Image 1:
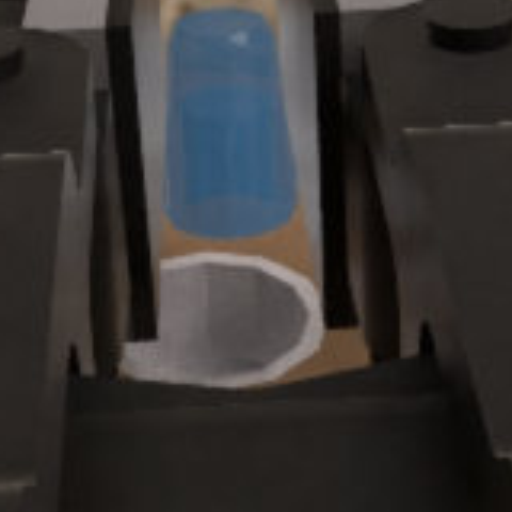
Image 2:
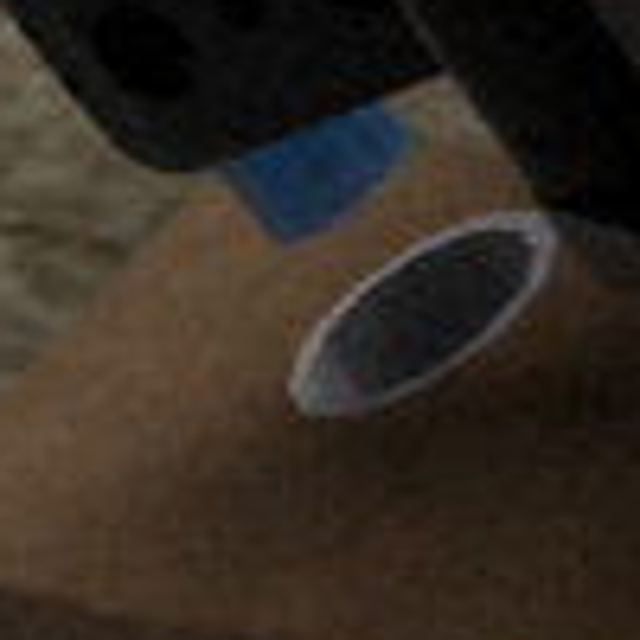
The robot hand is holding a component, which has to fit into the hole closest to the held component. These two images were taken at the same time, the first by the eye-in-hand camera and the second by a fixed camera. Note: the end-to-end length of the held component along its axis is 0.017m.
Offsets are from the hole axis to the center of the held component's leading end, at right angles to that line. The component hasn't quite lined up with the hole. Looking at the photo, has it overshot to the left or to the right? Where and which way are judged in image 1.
It has overshot to the right.

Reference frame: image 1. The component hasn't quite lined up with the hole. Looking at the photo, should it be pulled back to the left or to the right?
It should be pulled back to the left.

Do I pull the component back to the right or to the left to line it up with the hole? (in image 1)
left

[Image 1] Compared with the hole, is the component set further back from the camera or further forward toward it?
Further back

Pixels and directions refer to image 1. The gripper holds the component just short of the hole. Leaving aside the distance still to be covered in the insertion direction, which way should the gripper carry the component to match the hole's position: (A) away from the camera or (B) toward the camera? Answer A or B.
B

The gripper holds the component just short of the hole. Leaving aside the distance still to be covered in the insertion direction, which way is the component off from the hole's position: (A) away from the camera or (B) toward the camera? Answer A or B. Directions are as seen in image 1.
A

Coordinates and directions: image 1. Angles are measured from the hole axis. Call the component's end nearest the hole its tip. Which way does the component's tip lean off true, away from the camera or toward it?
Toward

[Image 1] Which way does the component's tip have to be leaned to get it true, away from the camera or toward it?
Away

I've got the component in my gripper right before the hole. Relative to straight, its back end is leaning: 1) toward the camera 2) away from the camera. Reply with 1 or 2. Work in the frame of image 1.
2
